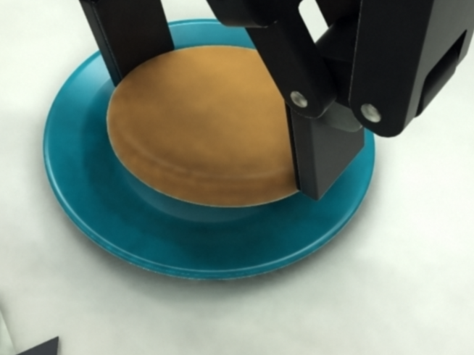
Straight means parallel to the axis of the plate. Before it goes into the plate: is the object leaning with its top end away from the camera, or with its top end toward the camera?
away
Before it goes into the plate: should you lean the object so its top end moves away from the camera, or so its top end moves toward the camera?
toward
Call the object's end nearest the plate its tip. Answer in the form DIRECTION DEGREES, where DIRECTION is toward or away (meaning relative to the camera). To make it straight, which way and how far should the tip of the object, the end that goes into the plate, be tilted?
away 12
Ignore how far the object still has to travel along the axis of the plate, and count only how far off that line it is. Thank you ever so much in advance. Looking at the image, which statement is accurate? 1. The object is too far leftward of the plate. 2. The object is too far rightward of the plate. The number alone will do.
2
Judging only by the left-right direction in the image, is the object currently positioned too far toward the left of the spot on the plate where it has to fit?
No
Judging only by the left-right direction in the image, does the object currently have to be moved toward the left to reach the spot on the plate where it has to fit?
Yes
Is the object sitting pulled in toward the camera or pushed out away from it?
Pulled in toward the camera, 8.1 mm.
